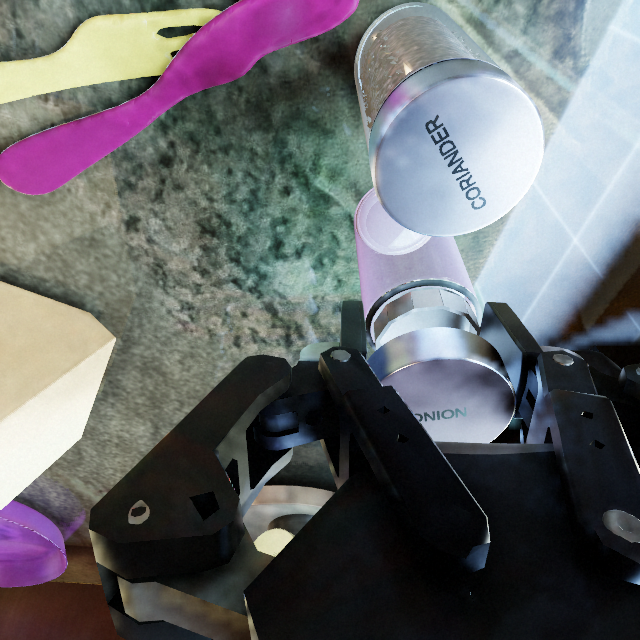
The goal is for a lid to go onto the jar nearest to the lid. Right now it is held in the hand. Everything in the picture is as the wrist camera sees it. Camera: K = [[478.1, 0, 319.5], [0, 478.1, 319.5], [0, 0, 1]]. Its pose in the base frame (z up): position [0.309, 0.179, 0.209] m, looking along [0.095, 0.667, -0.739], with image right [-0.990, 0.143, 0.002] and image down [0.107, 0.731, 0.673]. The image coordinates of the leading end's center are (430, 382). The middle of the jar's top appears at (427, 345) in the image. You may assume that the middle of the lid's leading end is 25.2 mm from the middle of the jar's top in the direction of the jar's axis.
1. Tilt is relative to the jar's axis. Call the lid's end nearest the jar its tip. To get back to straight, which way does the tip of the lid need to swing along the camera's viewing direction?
Toward the camera
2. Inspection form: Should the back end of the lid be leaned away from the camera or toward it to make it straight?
The back end should be leaned 5° away from the camera.
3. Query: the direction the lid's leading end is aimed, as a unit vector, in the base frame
[-0.01, 0.08, -1.00]
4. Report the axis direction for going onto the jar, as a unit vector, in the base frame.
[0.00, 0.00, -1.00]
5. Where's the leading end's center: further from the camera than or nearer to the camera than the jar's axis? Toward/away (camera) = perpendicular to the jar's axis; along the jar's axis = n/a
nearer
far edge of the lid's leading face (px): (441, 427)
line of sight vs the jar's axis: 47°
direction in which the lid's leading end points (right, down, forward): [0.02, -0.61, 0.79]
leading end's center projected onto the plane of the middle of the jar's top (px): (417, 326)
